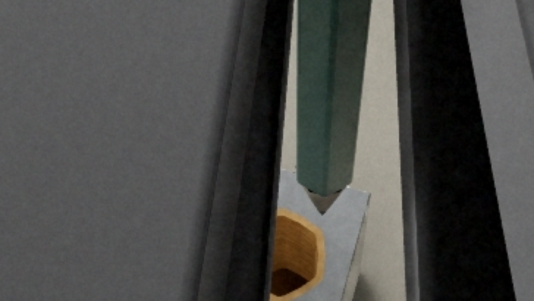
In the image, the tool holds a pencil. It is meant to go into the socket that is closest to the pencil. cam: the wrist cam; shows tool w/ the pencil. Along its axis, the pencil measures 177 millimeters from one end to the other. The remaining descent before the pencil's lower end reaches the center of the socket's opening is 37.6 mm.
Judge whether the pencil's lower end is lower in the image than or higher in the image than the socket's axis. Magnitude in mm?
4.7 mm lower

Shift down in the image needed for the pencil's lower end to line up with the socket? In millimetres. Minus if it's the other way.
-4.7

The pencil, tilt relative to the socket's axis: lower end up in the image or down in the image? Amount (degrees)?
0.7 degrees down

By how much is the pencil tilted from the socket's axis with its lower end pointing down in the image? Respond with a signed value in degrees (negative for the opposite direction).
0.7

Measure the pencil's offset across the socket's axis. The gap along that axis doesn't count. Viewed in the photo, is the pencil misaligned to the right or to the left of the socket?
Right

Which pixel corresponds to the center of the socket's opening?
(280, 255)

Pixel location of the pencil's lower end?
(322, 213)

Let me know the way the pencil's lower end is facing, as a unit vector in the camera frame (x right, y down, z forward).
[-0.04, 0.51, 0.86]

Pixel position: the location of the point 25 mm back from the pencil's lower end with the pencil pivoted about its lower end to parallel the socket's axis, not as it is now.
(325, 149)

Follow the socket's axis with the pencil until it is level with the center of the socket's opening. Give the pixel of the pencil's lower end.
(319, 286)
